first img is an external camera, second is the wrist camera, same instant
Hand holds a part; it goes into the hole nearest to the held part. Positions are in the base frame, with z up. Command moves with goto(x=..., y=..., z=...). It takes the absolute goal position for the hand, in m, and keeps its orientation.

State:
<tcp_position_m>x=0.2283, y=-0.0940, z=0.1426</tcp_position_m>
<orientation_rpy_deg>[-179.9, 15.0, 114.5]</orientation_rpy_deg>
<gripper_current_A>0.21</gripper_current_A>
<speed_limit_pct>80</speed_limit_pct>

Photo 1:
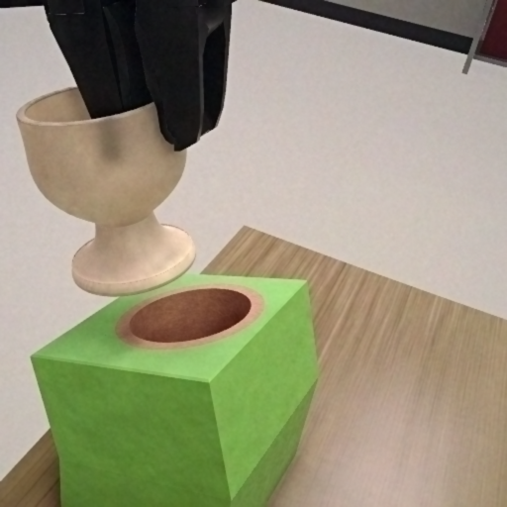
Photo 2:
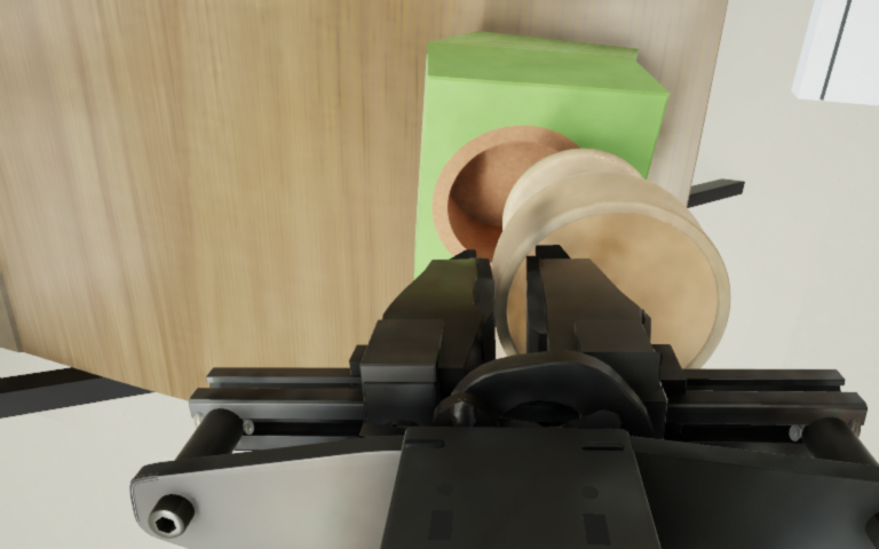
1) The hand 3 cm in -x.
goto(x=0.1983, y=-0.0940, z=0.1426)
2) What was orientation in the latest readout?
[-179.9, 15.0, 114.5]
